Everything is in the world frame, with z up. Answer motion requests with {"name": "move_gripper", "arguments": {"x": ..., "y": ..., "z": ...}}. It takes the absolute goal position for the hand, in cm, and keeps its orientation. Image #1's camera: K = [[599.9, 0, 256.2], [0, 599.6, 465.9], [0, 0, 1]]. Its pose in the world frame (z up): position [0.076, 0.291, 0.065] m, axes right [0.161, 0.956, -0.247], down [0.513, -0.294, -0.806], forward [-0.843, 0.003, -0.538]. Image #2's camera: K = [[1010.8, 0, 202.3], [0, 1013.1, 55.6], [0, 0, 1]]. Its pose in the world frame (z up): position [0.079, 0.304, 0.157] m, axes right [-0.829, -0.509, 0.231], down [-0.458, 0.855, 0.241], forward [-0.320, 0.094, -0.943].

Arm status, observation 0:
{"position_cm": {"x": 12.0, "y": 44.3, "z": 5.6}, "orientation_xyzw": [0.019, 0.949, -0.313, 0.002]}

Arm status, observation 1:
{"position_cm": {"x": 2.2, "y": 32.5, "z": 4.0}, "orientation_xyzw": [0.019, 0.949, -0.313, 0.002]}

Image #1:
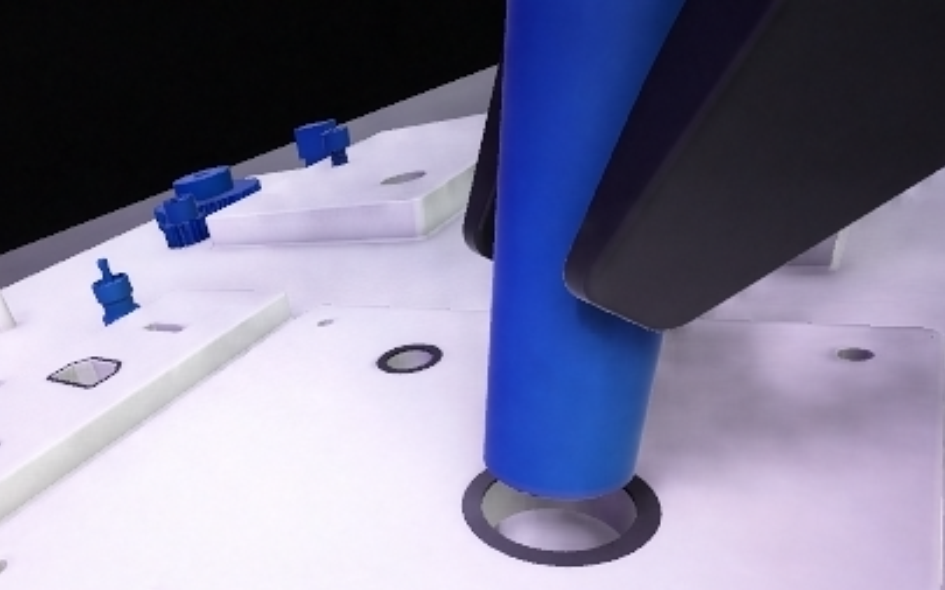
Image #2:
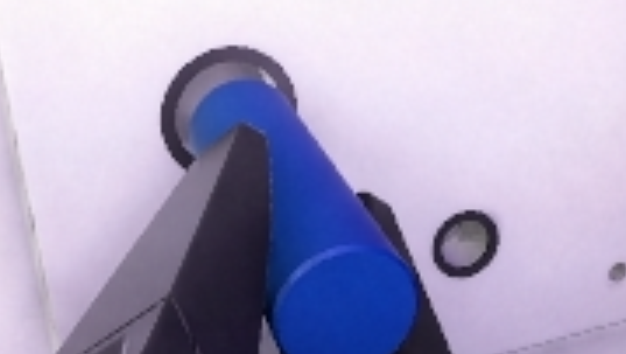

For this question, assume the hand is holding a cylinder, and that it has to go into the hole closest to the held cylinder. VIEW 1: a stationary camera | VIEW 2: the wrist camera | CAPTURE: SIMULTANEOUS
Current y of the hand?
32.5
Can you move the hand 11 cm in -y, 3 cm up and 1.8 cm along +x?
{"name": "move_gripper", "arguments": {"x": 4.0, "y": 21.5, "z": 7.0}}
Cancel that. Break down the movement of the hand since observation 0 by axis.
{"x": -9.8, "y": -11.8, "z": -1.6}
